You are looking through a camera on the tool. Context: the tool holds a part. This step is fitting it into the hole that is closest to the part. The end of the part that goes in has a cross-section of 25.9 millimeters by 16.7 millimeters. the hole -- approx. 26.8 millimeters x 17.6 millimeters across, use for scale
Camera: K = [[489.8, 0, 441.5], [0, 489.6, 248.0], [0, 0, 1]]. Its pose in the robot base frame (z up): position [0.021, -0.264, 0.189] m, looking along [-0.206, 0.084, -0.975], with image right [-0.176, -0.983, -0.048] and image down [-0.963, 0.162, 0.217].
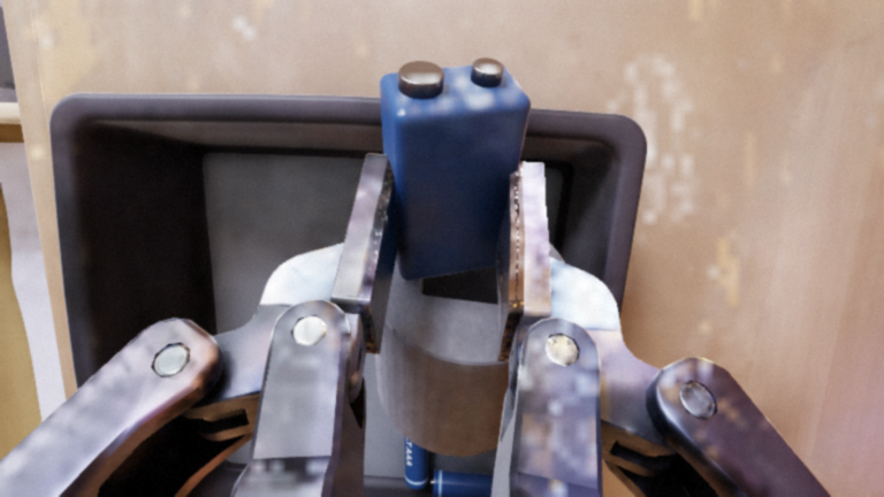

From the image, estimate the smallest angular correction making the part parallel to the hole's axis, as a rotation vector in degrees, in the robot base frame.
[1, 0, -1]
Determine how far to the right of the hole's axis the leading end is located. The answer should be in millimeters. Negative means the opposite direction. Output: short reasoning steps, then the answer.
Leading end at (442, 253), hole at (471, 274)
Gap along the axis ≈ 4.5 mm
Pushed straight in, it lands at (441, 265)
Its miss has a component of 31.0 px to the left
Scale that way ≈ 3.88 px/mm
Offset = 31.0 / 3.88 = 8.0 mm
Answer: -8.0
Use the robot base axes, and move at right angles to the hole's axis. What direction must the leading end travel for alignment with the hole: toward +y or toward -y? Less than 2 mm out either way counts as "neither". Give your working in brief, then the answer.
Move to the right ≈ 8.0 mm, along [-0.28, -0.96, 0.01]
Move further from the camera ≈ -1.9 mm, along [0.52, -0.16, -0.84]
y: 8.0 × -0.96 + -1.9 × -0.16 = -7.4 mm
Answer: -y
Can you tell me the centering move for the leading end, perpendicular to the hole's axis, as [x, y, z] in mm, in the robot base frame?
[-3.2, -7.4, 1.7]
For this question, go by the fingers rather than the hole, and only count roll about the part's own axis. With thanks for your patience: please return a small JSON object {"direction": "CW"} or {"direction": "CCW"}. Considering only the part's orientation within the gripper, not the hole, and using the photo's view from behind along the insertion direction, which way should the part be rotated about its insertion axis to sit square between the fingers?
{"direction": "CW"}
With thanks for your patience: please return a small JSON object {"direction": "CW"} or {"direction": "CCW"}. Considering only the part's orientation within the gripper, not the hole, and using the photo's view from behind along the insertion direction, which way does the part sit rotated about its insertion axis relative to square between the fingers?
{"direction": "CCW"}
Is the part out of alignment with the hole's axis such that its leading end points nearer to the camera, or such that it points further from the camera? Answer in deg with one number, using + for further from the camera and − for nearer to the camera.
+1
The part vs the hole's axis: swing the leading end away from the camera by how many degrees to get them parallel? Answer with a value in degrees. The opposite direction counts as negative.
-1
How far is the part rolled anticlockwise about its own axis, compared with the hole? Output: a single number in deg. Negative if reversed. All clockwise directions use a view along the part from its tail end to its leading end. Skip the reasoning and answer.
+20
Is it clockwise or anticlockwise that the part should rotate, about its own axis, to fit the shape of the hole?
Clockwise
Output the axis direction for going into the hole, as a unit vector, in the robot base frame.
[-0.81, 0.23, -0.55]
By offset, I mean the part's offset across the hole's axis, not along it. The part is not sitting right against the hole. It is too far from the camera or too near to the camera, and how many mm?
Too far from the camera, by 1.9 mm.
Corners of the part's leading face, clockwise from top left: (388, 237), (479, 224), (499, 269), (400, 285)
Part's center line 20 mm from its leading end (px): (446, 192)
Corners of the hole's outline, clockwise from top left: (424, 244), (523, 255), (524, 307), (415, 295)
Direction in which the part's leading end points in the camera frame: [-0.04, 0.69, 0.73]
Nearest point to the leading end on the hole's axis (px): (473, 262)
